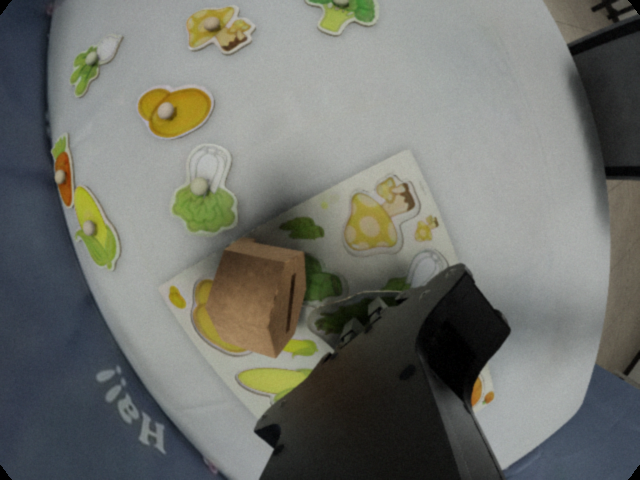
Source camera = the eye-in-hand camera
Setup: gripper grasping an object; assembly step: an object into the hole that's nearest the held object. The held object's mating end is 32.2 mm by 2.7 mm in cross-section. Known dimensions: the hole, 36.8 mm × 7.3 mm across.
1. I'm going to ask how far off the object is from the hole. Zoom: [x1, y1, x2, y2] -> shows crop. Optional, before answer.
[230, 240, 390, 400]
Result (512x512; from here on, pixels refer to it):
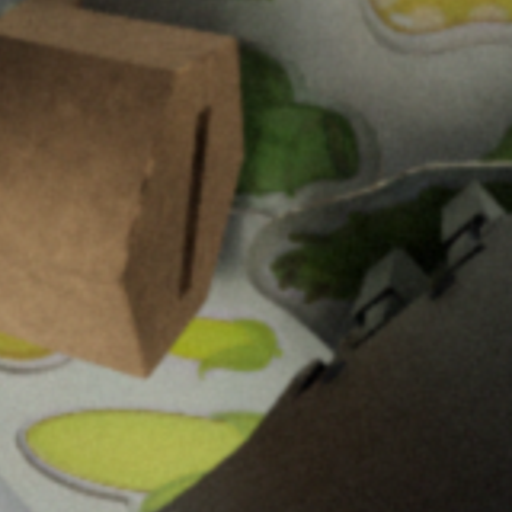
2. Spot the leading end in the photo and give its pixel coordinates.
[247, 254]
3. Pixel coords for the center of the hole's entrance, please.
[194, 205]
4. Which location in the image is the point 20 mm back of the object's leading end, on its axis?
[359, 277]
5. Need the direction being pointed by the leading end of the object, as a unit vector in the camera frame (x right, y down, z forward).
[-0.97, -0.14, 0.21]
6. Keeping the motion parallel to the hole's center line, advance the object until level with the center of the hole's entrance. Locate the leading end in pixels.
[184, 239]
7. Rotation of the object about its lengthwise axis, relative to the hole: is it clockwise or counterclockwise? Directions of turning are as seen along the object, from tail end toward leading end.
clockwise
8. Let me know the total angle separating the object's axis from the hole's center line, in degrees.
1 deg
